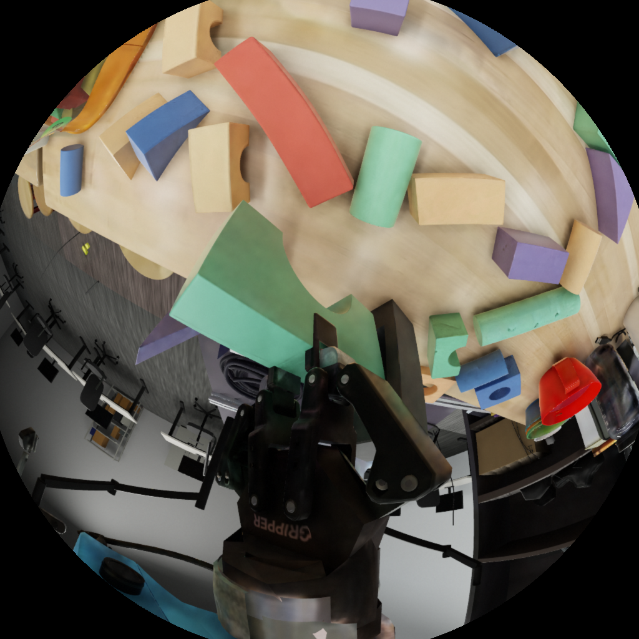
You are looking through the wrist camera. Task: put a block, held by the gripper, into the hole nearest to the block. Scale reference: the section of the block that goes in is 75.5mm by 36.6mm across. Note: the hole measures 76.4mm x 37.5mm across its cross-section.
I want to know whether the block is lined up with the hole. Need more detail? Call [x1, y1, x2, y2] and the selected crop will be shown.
[170, 210, 440, 480]
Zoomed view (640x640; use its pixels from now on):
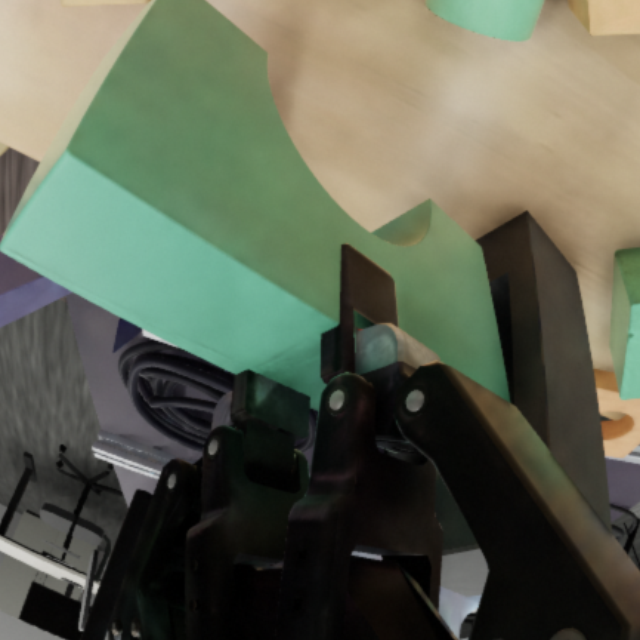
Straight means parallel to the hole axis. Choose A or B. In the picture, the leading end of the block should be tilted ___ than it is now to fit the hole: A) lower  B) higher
A
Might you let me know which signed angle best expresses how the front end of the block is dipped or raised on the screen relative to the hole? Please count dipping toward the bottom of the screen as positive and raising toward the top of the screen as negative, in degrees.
-4.9°
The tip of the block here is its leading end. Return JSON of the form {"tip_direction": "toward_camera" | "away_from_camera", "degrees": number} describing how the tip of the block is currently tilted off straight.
{"tip_direction": "away_from_camera", "degrees": 13.6}
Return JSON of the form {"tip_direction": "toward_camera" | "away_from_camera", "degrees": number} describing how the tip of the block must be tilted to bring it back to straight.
{"tip_direction": "toward_camera", "degrees": 13.6}
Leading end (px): x=456, y=345
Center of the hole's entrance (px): x=471, y=360
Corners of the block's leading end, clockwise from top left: x=409, y=284, x=482, y=247, x=515, y=424, x=423, y=453
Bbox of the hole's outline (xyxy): [425, 272, 514, 460]
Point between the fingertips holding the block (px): x=316, y=286
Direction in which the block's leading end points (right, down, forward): [0.66, 0.47, 0.59]
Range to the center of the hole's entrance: 21.4 cm
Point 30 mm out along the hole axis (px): x=422, y=316
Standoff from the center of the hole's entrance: 10.0 mm
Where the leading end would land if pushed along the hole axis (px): x=471, y=359
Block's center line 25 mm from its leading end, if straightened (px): x=413, y=307
